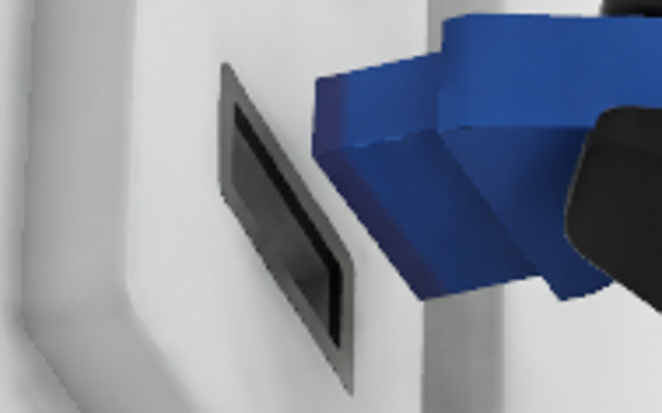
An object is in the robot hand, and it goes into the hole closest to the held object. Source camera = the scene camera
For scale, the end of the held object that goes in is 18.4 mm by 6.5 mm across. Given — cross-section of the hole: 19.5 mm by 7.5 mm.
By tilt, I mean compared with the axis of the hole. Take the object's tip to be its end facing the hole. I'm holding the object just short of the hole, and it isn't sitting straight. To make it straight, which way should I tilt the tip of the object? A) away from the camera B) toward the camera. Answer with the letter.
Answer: B

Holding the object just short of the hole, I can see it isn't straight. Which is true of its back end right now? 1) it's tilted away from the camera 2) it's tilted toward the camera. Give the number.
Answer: 2

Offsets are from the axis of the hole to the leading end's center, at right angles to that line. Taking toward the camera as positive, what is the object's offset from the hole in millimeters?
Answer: -3.5 mm

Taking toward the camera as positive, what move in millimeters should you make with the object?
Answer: 3.5 mm

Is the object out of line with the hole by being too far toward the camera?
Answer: No

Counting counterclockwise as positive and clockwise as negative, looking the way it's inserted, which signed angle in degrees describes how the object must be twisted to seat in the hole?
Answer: -4°

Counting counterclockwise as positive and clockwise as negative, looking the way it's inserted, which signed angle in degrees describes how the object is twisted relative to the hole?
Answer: 4°

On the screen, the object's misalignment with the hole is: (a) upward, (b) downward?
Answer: (a) upward

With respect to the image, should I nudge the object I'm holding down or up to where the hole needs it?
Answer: down
